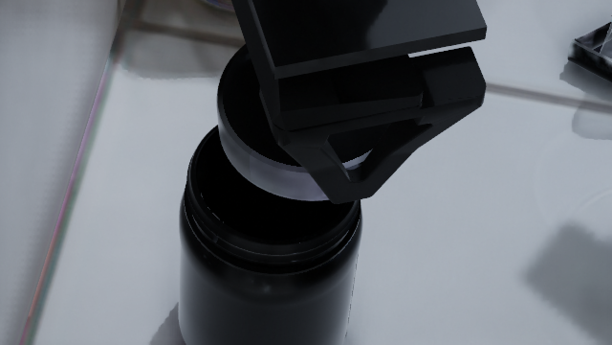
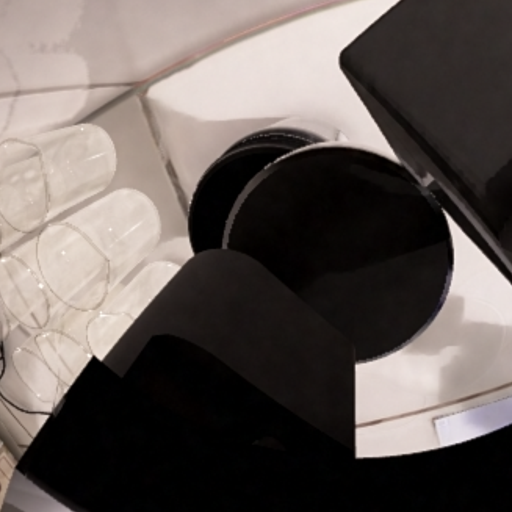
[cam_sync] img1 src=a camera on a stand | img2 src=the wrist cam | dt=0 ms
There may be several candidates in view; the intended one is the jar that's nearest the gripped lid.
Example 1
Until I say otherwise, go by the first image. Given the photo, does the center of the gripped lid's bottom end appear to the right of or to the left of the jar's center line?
Right
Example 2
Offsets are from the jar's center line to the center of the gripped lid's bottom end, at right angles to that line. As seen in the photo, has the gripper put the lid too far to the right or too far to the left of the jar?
It has put it too far to the right.
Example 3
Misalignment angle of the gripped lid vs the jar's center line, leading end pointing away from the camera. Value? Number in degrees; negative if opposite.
1
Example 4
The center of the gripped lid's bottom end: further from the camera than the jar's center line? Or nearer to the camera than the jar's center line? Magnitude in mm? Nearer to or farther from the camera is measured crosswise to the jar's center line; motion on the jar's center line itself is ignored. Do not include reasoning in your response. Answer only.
19.8 mm further
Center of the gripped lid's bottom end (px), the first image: (313, 123)
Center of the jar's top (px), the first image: (274, 174)
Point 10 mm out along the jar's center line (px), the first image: (276, 157)
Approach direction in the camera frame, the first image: [-0.06, 0.58, 0.81]
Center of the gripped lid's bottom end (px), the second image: (339, 248)
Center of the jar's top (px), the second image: (268, 236)
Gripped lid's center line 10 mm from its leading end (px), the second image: (337, 260)
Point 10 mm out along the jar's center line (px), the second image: (262, 249)
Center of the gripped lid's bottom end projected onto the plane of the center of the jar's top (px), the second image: (339, 243)
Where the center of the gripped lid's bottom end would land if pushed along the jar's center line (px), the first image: (312, 131)
